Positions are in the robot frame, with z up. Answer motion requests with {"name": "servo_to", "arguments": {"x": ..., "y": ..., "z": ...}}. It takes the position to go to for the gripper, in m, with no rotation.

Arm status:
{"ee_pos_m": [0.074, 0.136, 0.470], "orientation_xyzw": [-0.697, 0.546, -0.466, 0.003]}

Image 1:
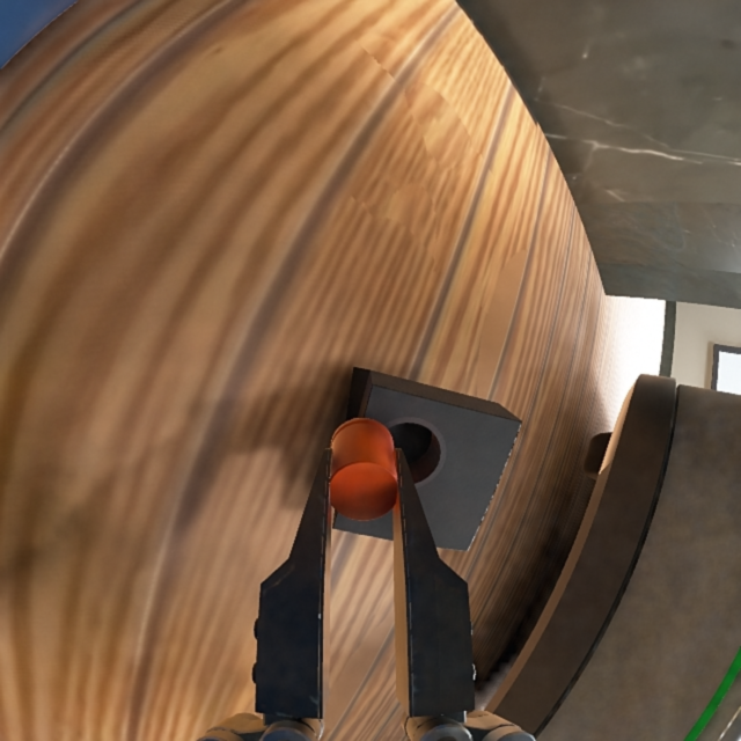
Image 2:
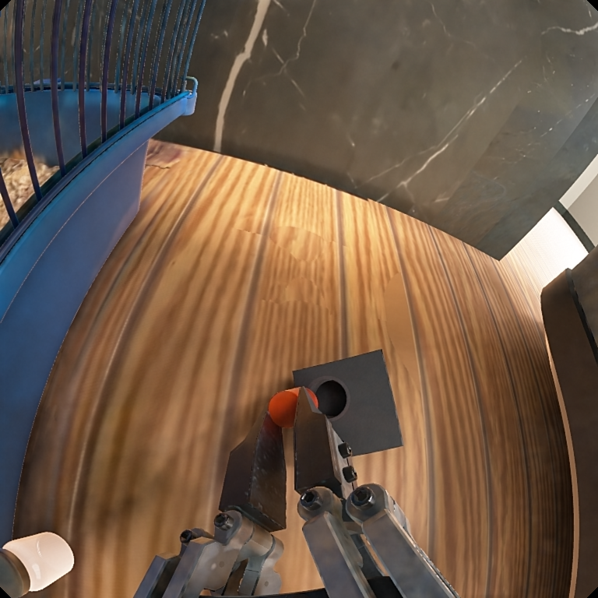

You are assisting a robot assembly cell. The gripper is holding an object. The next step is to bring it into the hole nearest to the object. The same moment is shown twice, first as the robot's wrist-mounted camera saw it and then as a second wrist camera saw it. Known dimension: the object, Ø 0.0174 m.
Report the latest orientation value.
[-0.697, 0.546, -0.466, 0.003]
